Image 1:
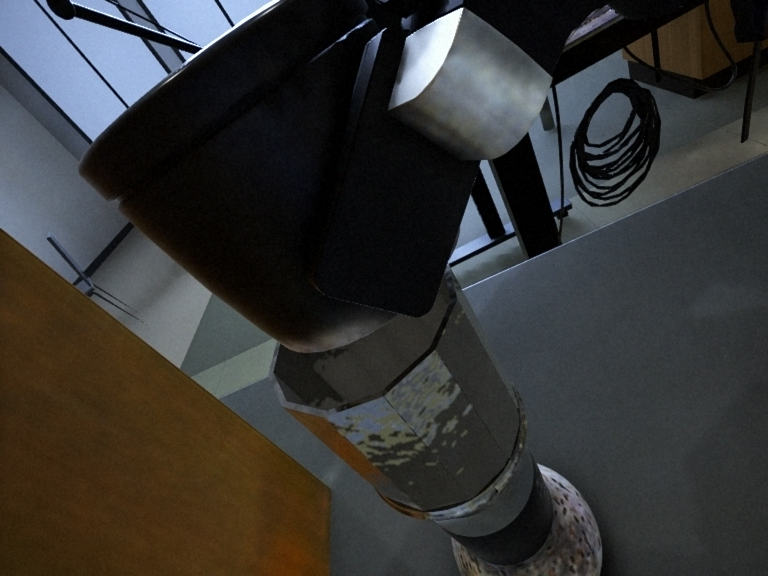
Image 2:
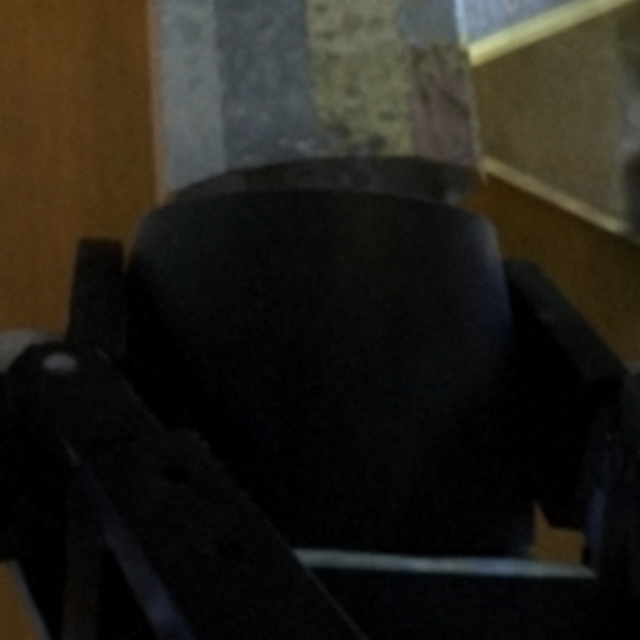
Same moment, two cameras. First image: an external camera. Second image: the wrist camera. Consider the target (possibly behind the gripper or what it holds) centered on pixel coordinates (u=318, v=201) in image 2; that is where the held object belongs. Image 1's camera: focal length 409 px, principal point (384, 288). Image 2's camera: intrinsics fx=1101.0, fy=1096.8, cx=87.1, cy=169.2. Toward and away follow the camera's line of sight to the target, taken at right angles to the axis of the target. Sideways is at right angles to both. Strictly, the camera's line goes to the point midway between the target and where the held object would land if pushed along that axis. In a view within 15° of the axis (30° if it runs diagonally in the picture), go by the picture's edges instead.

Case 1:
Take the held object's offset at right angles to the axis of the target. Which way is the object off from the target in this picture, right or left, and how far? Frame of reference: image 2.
Left, 1.9 mm
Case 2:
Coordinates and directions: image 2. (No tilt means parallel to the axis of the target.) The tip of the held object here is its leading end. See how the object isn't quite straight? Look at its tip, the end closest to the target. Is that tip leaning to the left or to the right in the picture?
Right
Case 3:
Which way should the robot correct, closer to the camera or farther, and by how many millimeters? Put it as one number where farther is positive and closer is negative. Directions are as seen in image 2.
+9.9 mm
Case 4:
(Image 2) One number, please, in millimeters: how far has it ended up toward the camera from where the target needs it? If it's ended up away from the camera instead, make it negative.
+9.9 mm
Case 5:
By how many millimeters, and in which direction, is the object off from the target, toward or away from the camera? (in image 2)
9.9 mm toward the camera
